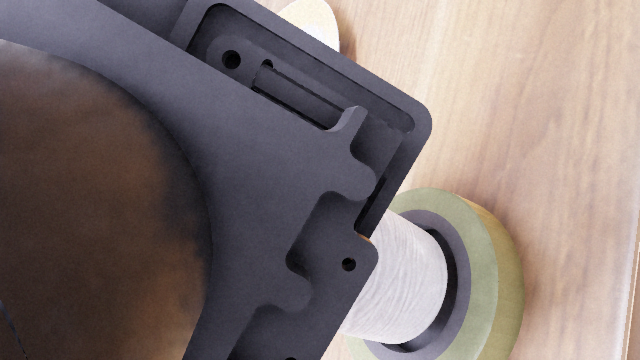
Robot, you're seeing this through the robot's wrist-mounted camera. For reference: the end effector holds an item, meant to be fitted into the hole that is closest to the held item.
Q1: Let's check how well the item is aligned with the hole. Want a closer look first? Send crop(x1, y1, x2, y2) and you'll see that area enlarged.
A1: crop(300, 150, 510, 360)
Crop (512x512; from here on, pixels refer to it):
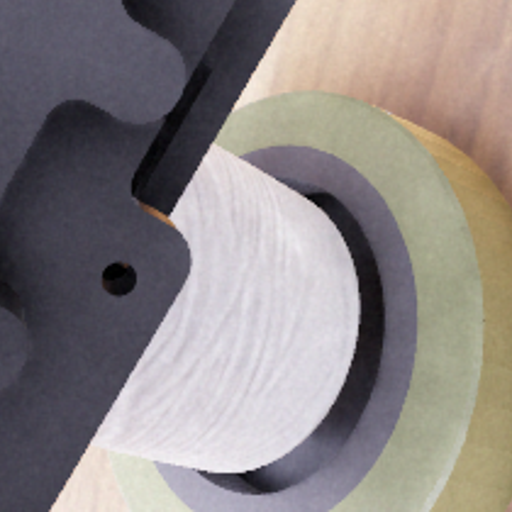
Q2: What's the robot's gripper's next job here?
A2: Tilt the item's tail end 5 deg toward the bottom of the picture, pivoting on its leading end. Move the item 2.7 mm to the far side. Then slide it straight in.
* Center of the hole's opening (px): (254, 328)
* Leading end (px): (248, 328)
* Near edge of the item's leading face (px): (359, 358)
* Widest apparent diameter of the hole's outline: 319 px
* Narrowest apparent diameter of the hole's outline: 231 px
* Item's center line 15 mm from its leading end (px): (188, 304)
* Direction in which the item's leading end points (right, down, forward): [0.76, 0.39, 0.53]
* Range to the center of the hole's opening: 19.6 cm
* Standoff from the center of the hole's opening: 4.0 mm
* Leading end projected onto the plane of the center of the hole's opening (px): (265, 332)
